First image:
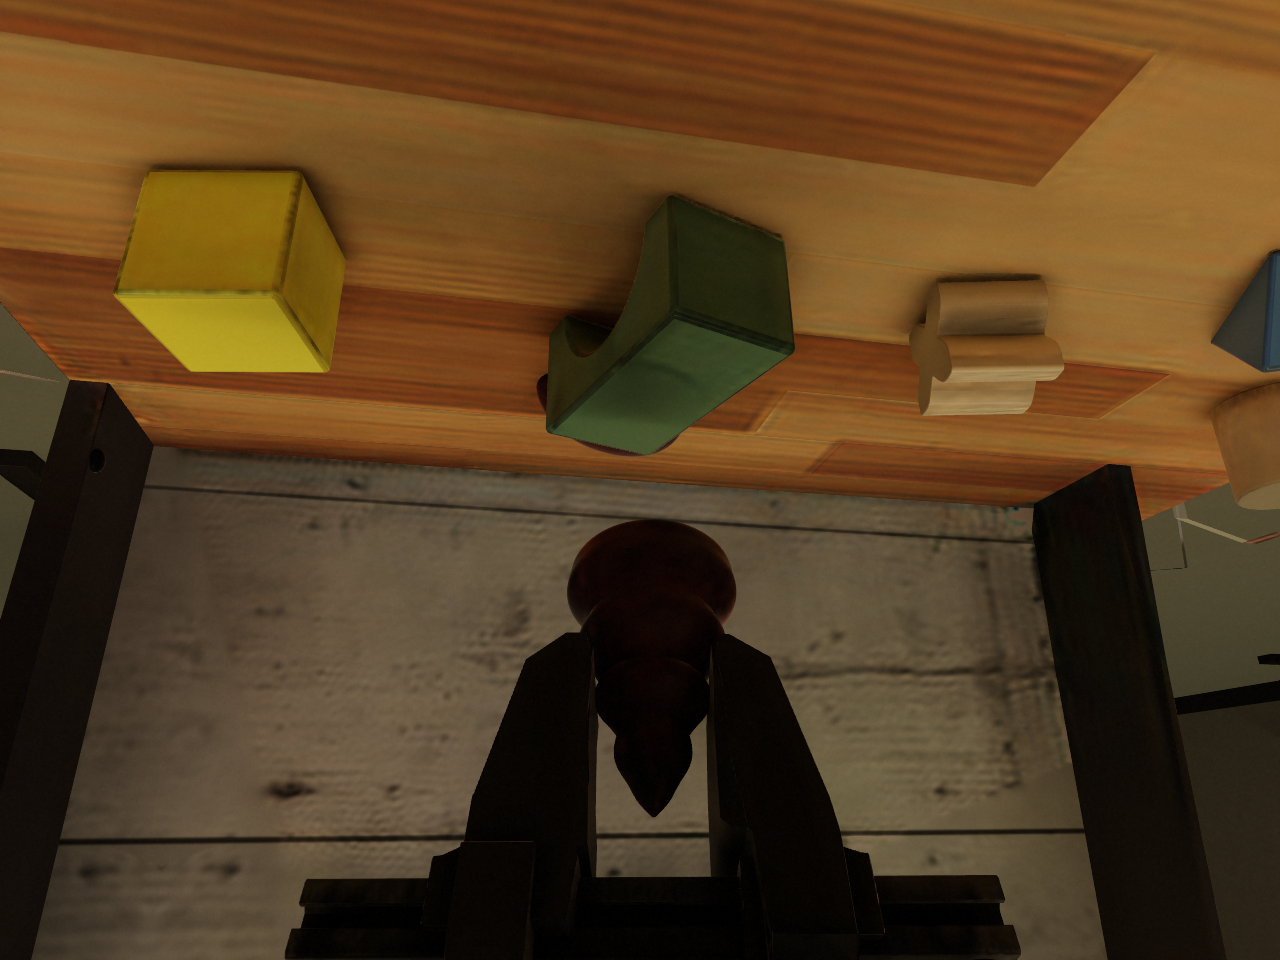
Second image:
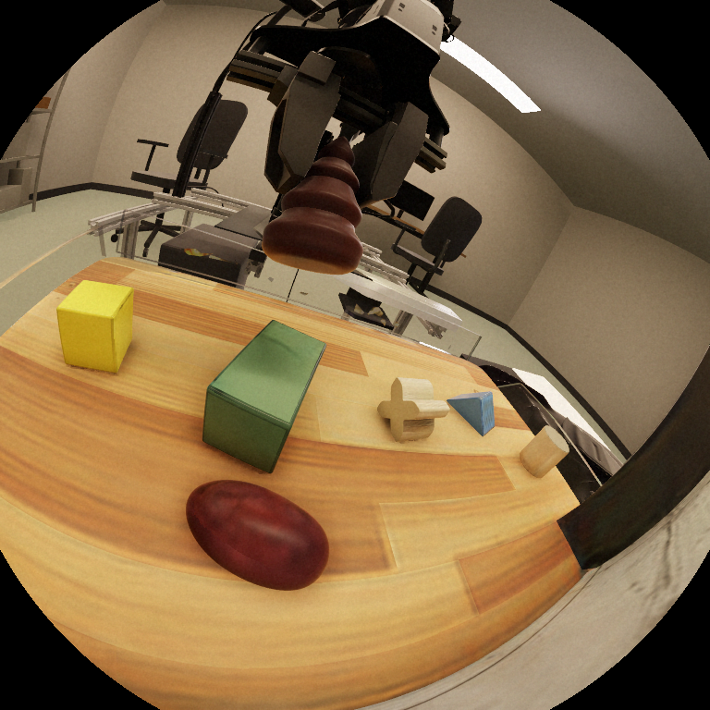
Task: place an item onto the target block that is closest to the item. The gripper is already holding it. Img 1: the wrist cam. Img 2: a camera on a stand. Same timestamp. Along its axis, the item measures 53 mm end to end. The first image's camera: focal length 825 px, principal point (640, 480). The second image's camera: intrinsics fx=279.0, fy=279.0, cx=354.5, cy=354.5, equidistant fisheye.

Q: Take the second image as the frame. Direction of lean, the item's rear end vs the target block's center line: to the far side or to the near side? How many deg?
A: far side, 23.7 degrees

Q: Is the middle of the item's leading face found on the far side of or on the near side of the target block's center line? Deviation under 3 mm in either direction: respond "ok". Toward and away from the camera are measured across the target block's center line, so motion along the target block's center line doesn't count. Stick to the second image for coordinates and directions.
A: ok
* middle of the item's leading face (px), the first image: (651, 565)
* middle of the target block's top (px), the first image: (659, 397)
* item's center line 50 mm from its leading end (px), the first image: (653, 800)
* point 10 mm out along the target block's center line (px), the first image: (659, 438)
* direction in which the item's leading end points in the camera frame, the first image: [0.00, -0.68, 0.73]
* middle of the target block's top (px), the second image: (279, 360)
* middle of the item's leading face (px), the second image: (307, 265)
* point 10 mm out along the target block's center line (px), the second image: (286, 338)
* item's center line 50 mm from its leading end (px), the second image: (341, 141)
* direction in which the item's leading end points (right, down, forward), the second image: [-0.21, 0.97, 0.11]
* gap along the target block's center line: 3.9 cm
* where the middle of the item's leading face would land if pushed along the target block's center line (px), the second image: (273, 358)
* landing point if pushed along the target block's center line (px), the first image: (649, 397)
